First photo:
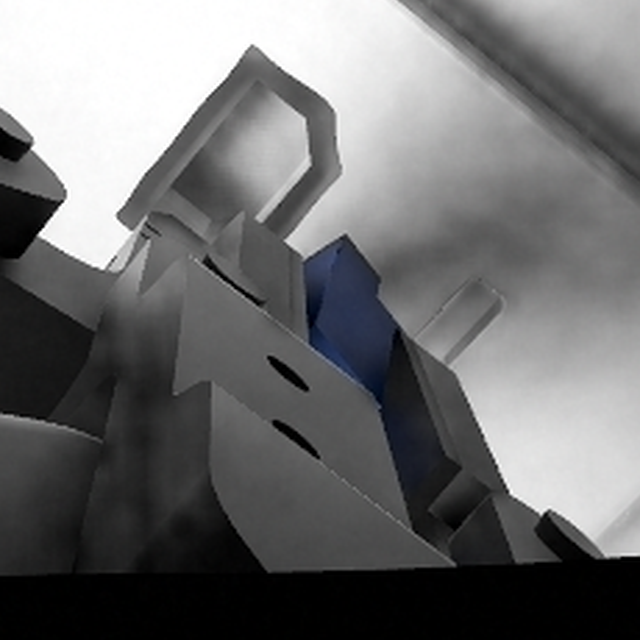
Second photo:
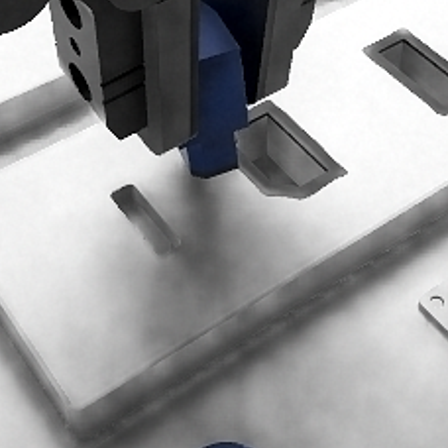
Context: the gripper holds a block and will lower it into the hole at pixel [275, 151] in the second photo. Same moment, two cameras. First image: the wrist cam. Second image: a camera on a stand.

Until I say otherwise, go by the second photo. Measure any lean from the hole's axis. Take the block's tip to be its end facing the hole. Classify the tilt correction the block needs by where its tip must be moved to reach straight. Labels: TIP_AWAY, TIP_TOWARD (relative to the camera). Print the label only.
TIP_AWAY

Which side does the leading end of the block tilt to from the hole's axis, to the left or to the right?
right

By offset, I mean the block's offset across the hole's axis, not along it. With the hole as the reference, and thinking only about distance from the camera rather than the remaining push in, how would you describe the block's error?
Closer to the camera than the target

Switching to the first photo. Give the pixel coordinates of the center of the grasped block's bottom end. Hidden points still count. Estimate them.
(304, 304)

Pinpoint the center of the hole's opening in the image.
(237, 178)

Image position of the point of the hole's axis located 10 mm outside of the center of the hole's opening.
(224, 205)

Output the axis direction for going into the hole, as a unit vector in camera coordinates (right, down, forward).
[0.16, -0.30, 0.94]

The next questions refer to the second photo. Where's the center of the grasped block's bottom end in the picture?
(201, 146)

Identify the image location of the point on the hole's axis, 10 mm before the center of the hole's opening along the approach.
(276, 112)

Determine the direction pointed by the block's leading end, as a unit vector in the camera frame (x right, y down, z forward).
[0.07, 0.76, 0.65]

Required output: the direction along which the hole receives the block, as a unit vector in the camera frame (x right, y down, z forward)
[-0.03, 0.71, 0.70]

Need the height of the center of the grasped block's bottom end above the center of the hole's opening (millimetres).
5.7

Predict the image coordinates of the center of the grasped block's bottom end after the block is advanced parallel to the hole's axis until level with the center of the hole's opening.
(202, 168)

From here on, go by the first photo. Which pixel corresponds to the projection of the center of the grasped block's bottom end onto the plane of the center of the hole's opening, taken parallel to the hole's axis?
(309, 286)

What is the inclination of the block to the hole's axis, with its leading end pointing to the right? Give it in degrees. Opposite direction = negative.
+1

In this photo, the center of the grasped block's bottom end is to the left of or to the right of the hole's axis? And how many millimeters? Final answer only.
10.9 mm right
